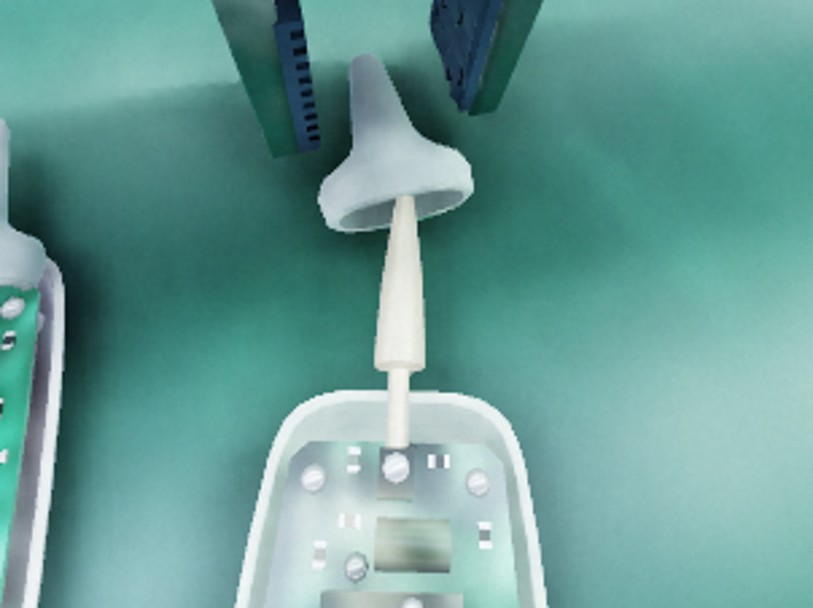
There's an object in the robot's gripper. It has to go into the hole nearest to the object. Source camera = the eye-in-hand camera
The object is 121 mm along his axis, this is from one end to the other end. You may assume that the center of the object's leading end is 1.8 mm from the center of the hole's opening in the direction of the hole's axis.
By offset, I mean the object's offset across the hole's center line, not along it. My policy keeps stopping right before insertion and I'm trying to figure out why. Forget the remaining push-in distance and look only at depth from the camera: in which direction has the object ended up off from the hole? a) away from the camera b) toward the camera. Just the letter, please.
b
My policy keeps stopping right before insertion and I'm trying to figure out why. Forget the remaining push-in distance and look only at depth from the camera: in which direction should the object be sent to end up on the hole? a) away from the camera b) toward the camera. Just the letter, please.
a
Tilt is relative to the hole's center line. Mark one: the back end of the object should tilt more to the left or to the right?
right
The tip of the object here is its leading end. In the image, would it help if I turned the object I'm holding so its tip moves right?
No
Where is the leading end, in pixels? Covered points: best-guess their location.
[404, 198]
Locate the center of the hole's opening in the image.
[402, 208]
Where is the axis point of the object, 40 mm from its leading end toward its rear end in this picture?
[394, 511]
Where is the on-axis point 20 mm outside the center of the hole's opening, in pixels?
[433, 328]
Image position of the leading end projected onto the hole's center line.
[405, 218]
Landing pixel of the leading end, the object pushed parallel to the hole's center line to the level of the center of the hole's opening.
[402, 189]
